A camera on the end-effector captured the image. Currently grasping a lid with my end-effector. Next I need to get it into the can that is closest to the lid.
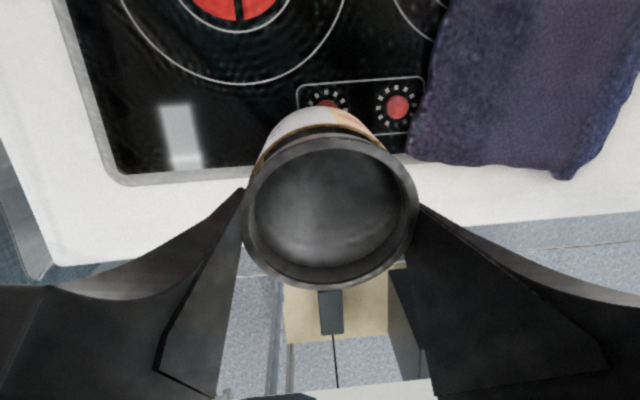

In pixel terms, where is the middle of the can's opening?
(325, 201)
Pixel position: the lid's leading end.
(327, 206)
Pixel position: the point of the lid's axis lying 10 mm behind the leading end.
(330, 220)
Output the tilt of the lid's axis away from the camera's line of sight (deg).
31.9 degrees
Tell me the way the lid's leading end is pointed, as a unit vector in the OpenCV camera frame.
[-0.09, -0.50, 0.86]
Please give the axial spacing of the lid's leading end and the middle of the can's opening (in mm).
7.1 mm
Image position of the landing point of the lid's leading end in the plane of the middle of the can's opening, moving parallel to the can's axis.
(326, 199)
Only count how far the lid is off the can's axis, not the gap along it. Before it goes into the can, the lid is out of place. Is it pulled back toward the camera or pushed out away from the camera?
Pulled back
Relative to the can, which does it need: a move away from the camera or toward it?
away
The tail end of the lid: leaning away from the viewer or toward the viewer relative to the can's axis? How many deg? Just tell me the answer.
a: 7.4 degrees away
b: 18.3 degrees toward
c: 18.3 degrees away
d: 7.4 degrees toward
a
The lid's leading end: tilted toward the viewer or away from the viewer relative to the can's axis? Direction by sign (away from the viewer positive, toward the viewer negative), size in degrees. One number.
-7.4
